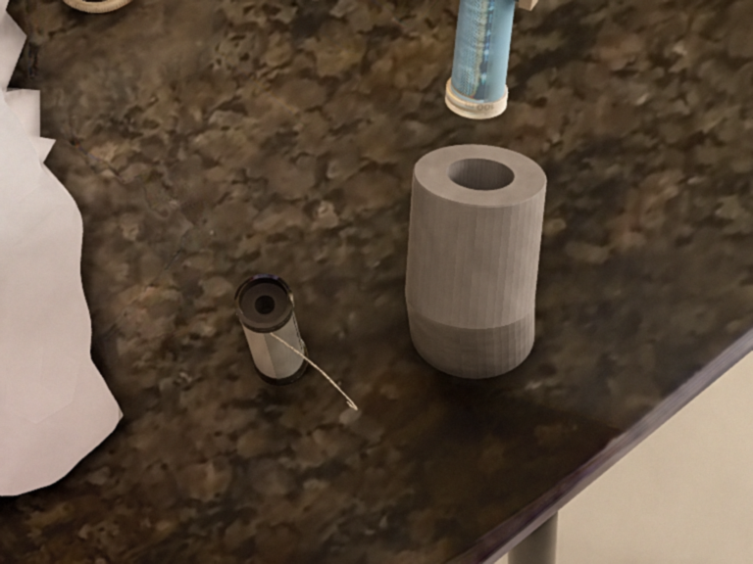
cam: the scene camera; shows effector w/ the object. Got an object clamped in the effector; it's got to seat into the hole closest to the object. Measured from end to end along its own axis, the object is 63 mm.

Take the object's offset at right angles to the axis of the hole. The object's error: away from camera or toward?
Toward the camera.
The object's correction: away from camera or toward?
Away from the camera.
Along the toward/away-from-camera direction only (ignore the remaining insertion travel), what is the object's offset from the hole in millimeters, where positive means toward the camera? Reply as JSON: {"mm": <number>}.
{"mm": 6}
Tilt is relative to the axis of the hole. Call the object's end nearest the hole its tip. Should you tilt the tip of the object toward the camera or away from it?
toward
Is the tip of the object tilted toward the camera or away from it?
away
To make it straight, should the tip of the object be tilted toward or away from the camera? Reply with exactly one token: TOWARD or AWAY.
TOWARD
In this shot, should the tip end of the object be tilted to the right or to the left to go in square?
It should be tilted to the right.
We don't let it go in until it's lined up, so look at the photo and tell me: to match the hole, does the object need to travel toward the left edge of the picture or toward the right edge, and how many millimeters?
Toward the right edge, 3 mm
